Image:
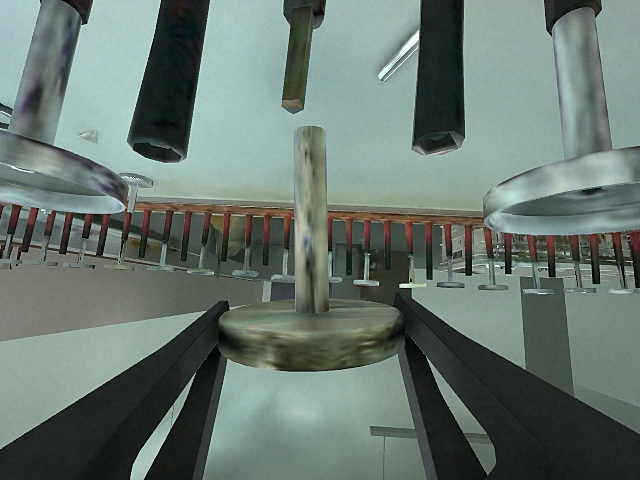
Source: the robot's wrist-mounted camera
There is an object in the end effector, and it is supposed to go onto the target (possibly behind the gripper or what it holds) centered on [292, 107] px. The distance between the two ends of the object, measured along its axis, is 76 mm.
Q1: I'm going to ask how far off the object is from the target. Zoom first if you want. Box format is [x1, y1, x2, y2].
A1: [230, 30, 390, 190]
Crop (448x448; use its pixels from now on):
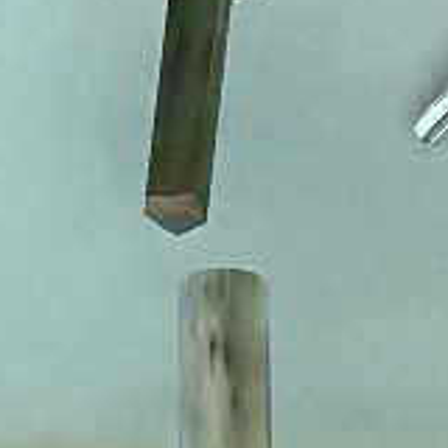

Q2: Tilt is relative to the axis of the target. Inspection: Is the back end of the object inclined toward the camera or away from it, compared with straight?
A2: The back end is inclined 6° away from the camera.

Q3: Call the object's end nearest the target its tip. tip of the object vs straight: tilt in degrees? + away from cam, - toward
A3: -6°

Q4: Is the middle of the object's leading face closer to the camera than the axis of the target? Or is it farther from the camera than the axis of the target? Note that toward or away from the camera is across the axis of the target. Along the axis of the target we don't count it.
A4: farther

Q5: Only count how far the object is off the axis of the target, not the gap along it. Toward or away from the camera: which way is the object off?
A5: Away from the camera
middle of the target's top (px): (176, 216)
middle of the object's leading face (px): (223, 288)
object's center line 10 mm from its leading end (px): (224, 360)
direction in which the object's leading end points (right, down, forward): [-0.02, -1.00, 0.06]
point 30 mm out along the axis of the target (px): (158, 438)
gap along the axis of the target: 6 mm
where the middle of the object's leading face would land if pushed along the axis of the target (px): (225, 249)
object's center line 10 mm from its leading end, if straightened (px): (218, 357)
